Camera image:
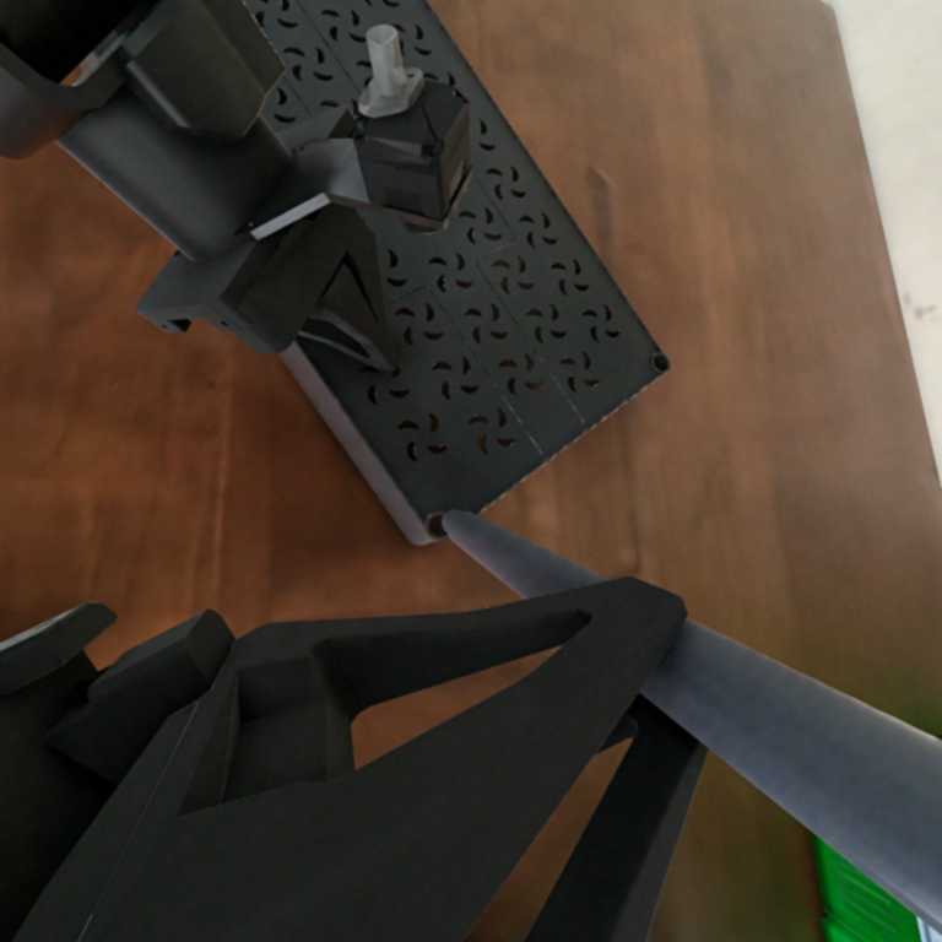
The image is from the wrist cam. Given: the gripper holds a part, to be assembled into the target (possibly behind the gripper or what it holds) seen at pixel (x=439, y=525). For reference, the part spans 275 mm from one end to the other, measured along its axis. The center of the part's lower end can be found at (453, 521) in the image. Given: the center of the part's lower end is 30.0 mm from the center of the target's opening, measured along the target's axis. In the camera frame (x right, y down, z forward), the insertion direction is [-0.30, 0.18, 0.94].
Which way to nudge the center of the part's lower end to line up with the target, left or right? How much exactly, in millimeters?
0 mm
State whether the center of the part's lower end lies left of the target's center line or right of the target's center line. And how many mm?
0 mm
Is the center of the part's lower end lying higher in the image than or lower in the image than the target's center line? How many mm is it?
0 mm
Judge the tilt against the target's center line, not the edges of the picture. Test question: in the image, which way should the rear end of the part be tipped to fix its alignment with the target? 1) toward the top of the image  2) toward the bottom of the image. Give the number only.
1
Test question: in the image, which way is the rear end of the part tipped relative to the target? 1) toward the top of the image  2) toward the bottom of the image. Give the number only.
2
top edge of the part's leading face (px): (454, 509)
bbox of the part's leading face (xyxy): [441, 509, 465, 534]
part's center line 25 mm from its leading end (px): (468, 530)
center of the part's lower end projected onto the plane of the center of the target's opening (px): (439, 525)
